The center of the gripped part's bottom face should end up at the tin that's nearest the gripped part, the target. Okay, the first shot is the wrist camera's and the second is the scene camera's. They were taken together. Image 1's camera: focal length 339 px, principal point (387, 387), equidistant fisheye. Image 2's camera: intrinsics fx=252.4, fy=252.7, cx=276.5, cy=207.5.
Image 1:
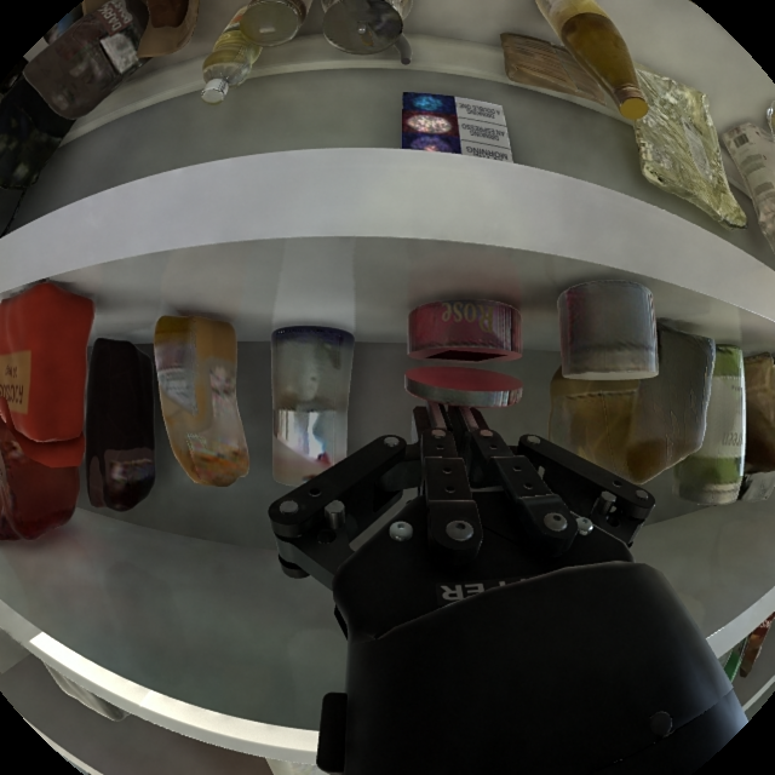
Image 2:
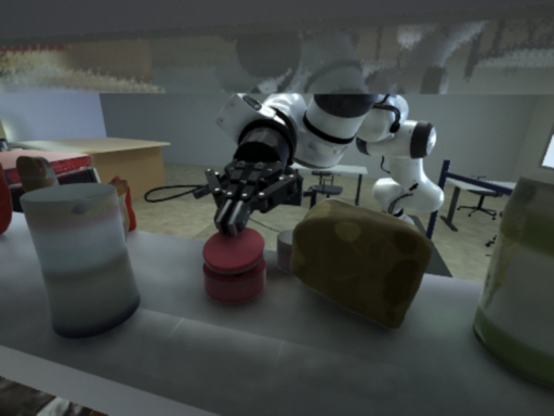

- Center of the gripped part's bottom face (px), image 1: (464, 376)
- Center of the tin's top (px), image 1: (465, 356)
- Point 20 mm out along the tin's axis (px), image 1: (464, 391)
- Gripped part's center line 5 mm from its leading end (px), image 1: (463, 385)
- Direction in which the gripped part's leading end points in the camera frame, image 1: [0.04, -0.97, -0.23]
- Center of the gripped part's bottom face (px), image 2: (235, 251)
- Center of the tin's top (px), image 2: (234, 264)
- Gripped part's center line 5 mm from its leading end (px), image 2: (234, 247)
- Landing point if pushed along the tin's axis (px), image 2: (235, 260)
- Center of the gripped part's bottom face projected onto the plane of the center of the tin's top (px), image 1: (464, 355)

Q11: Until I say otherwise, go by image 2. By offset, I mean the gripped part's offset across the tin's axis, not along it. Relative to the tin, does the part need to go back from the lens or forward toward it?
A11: Forward toward the lens, 6 mm.

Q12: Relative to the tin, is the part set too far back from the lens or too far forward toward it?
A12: Too far back from the lens, 6 mm.

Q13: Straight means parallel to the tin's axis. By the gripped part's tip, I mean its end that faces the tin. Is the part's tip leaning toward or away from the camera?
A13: It's leaning away from the camera.

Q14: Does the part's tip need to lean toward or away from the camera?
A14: It needs to lean toward the camera.

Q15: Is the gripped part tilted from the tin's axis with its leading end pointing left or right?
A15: Right

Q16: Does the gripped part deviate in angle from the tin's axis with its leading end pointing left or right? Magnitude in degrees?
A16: Right, 7 degrees

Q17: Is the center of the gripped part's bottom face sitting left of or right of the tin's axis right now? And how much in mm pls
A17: Right, 1 mm
